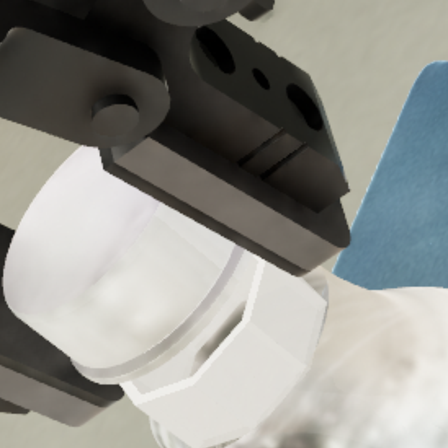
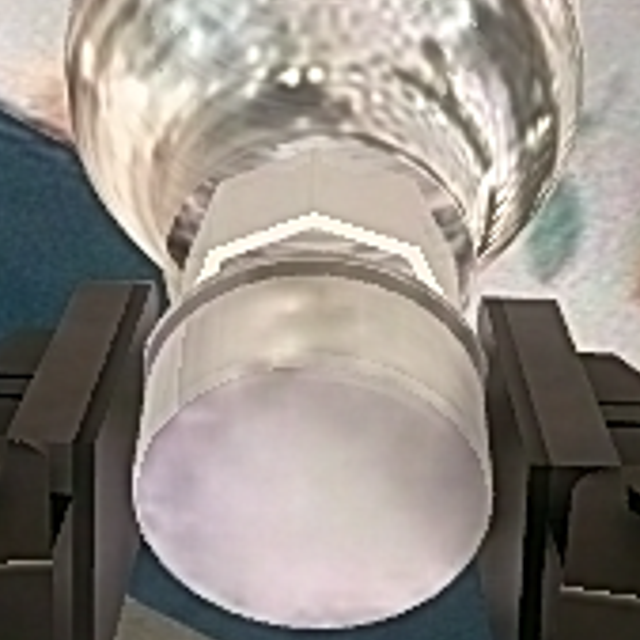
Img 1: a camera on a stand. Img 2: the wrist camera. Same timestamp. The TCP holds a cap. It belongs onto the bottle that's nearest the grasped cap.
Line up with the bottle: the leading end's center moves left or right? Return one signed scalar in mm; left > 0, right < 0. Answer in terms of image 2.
-0.2

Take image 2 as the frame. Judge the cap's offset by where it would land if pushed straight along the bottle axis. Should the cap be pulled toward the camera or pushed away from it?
pulled

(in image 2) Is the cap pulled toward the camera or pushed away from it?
pushed
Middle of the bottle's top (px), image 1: (187, 314)
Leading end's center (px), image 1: (167, 275)
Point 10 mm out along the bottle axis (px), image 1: (129, 268)
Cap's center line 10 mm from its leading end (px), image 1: (109, 229)
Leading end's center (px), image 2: (314, 392)
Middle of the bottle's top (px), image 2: (317, 331)
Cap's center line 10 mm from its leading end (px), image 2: (311, 471)
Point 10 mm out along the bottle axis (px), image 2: (316, 406)
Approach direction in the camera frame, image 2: [0.03, -0.47, 0.88]
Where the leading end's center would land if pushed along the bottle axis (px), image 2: (314, 365)
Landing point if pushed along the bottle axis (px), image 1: (188, 292)

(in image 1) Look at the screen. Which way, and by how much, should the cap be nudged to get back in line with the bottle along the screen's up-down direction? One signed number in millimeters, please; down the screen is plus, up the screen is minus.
+2.1 mm

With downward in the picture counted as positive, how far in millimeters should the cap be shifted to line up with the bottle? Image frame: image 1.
+2.1 mm
